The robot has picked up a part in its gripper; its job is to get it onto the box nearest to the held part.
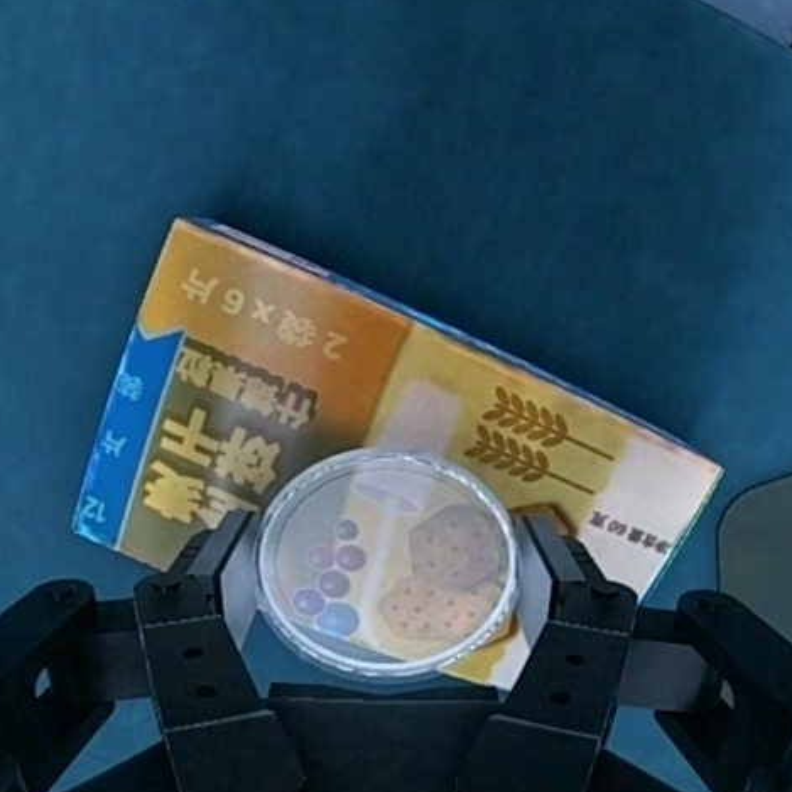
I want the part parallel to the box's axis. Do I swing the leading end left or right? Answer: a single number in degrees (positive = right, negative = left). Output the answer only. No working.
-1

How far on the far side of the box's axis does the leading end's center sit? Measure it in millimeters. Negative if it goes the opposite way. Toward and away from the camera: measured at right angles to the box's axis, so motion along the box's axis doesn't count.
9

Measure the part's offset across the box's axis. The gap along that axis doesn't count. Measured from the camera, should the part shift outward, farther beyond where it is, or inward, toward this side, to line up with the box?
Inward

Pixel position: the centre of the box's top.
(393, 505)

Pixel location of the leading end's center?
(386, 568)

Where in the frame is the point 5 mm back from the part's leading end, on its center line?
(386, 580)

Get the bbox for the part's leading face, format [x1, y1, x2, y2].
[255, 446, 518, 668]

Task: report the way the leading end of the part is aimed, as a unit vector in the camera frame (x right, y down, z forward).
[-0.01, -0.32, 0.95]

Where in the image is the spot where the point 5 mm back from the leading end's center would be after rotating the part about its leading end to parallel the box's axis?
(386, 580)

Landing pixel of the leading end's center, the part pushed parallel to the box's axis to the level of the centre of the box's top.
(386, 537)

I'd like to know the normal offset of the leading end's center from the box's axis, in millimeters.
9
